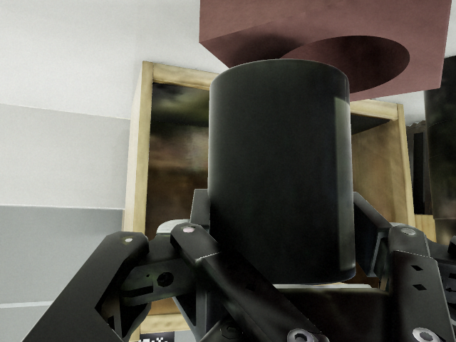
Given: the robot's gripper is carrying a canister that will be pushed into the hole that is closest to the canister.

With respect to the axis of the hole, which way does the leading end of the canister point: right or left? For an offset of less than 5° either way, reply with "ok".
ok

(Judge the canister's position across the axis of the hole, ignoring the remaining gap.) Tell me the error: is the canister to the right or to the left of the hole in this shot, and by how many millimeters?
To the left, 27.7 millimeters

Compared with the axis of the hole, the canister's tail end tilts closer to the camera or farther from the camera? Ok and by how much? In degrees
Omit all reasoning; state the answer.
farther, 4.1°

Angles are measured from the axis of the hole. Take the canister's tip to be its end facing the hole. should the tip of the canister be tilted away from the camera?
yes

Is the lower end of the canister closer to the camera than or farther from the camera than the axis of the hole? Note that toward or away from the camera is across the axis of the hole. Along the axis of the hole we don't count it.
closer

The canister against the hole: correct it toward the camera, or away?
away

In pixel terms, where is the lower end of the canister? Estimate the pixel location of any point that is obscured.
[277, 84]

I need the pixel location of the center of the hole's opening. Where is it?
[336, 71]

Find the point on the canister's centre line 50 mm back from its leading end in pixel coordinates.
[278, 192]

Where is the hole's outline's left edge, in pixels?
[270, 77]

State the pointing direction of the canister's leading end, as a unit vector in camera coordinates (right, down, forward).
[0.01, -1.00, 0.09]

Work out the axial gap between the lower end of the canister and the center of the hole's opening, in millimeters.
11.9 mm

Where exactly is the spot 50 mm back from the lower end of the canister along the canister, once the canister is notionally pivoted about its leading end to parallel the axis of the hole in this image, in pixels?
[278, 192]

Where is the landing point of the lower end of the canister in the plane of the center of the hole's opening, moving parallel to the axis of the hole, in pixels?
[277, 60]

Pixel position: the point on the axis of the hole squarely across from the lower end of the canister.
[337, 94]
